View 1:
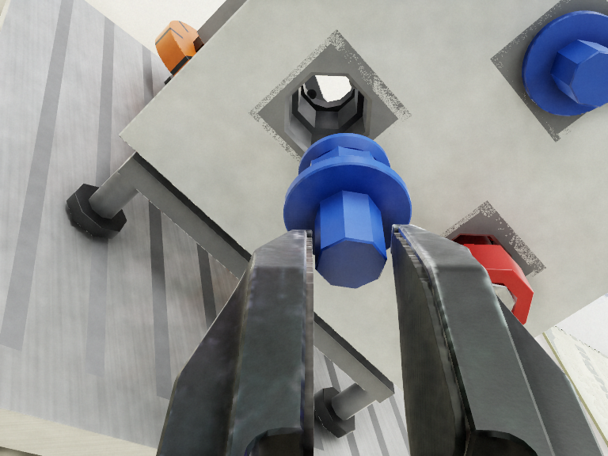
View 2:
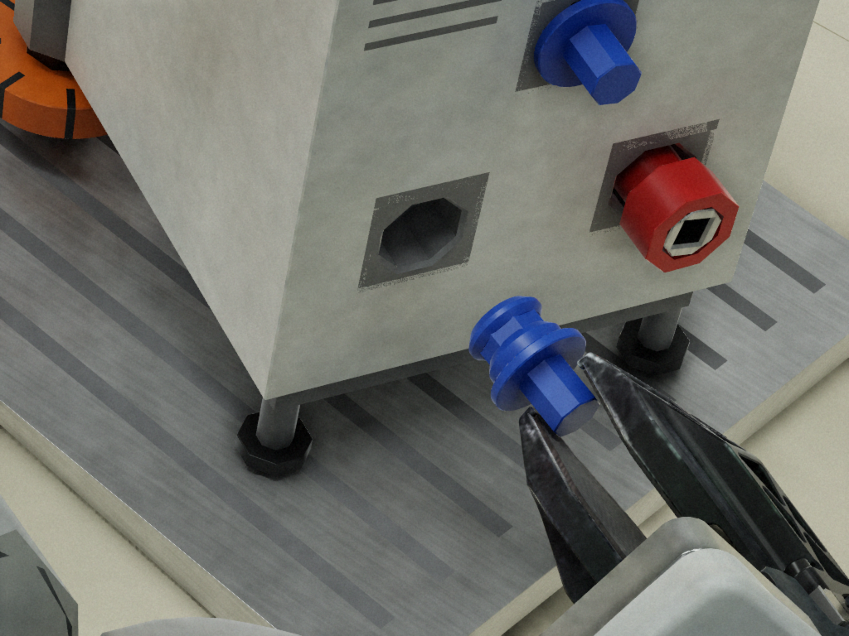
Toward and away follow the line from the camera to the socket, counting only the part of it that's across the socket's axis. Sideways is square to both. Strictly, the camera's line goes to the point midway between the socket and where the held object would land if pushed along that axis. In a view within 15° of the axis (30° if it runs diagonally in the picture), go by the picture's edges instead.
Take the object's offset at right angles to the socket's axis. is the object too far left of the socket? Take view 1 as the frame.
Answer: no

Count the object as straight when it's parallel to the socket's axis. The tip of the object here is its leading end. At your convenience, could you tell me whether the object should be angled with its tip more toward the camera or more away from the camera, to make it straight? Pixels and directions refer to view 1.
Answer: Away

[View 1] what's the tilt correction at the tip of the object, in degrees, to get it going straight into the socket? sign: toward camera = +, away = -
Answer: -13°

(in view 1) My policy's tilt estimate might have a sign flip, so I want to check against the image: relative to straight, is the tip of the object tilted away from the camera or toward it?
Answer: The tip is tilted toward the camera.

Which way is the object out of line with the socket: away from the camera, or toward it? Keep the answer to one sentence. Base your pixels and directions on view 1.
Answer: It is out of line away from the camera.

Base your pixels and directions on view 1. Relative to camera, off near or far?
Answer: Far
